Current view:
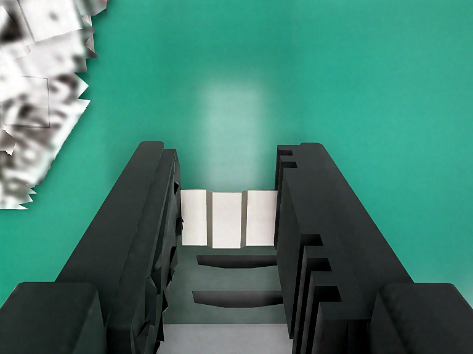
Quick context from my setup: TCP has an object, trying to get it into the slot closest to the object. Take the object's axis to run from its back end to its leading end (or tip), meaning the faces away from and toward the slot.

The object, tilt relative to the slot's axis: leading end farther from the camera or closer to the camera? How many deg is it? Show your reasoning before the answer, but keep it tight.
Leading end at [230, 243]
10 mm back along its center line: [231, 189]
If it were straight, that would be at [231, 190]
The difference has a component of 0.3 px farther from the camera
At about 2.65 px/mm, that's 0.3 / 2.65 = 0.1 mm
Its back end leans asin(0.1 / 10) = 1° that way, so its leading end points closer to the camera
Final answer: closer, 1 deg
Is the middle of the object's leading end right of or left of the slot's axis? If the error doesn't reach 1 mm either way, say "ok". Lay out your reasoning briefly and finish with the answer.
Leading end at [230, 243], slot at [243, 298]
Gap along the axis ≈ 12.0 mm
Pushed straight in, it lands at [230, 300]
Its miss has a component of 13.3 px left
Scale that way ≈ 5.54 px/mm
Offset = 13.3 / 5.54 = 2.4 mm
Final answer: left
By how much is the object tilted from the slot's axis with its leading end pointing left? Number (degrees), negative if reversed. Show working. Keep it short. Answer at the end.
Leading end at [230, 243]
10 mm back along its center line: [231, 189]
If it were straight, that would be at [231, 190]
The difference has a component of 0.0 px right
At about 6.26 px/mm, that's 0.0 / 6.26 = 0.0 mm
Its back end leans asin(0.0 / 10) = 0° that way
Final answer: 0
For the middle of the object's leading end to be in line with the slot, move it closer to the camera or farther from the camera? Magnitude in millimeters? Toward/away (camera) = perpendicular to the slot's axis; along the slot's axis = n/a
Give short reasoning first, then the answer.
Leading end at [230, 243], slot at [243, 298]
Gap along the axis ≈ 12.0 mm
Pushed straight in, it lands at [230, 300]
Its miss has a component of 1.9 px closer to the camera
Scale that way ≈ 3.65 px/mm
Offset = 1.9 / 3.65 = 0.5 mm
Final answer: farther, 0.5 mm
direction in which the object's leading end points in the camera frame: [-0.02, 0.92, 0.38]
